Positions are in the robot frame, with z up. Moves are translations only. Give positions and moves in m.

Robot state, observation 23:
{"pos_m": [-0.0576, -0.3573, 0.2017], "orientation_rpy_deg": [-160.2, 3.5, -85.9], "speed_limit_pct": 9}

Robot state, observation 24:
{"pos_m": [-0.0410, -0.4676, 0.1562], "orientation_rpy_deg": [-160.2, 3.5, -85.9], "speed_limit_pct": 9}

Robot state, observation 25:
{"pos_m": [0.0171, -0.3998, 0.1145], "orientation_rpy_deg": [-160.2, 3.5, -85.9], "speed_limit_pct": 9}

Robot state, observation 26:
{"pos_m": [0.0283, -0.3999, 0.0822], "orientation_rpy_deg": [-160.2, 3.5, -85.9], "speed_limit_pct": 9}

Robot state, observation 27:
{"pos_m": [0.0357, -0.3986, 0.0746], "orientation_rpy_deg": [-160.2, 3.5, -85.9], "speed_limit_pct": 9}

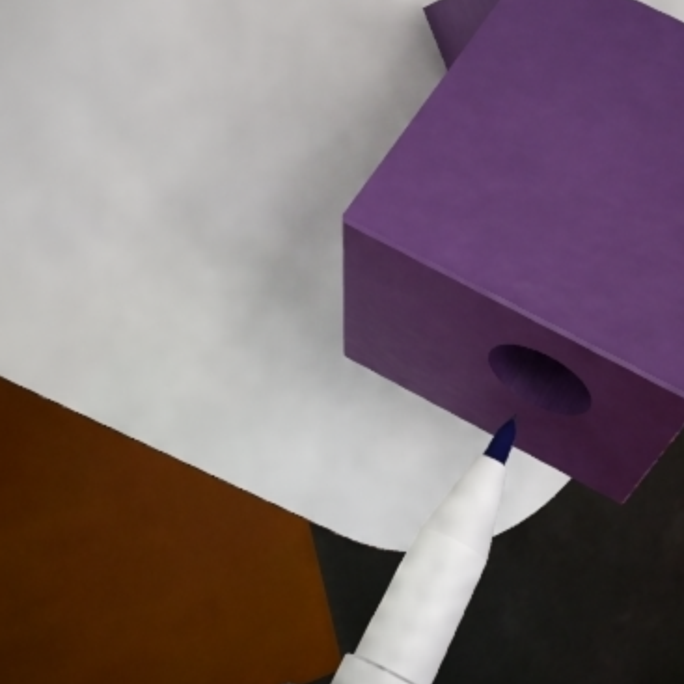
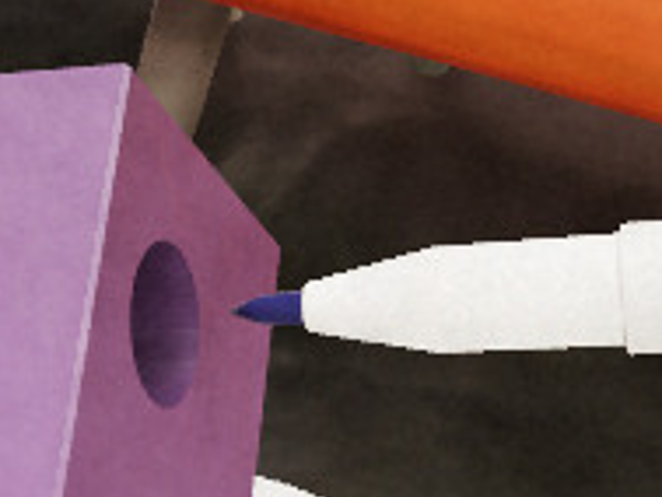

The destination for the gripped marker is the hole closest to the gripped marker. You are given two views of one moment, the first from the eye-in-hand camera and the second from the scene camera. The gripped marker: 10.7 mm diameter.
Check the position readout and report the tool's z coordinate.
0.0746 m

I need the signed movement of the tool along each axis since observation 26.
[0.0074, 0.0013, -0.0076]

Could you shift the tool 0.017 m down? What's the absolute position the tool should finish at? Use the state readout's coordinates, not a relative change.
[0.0357, -0.3986, 0.0576]
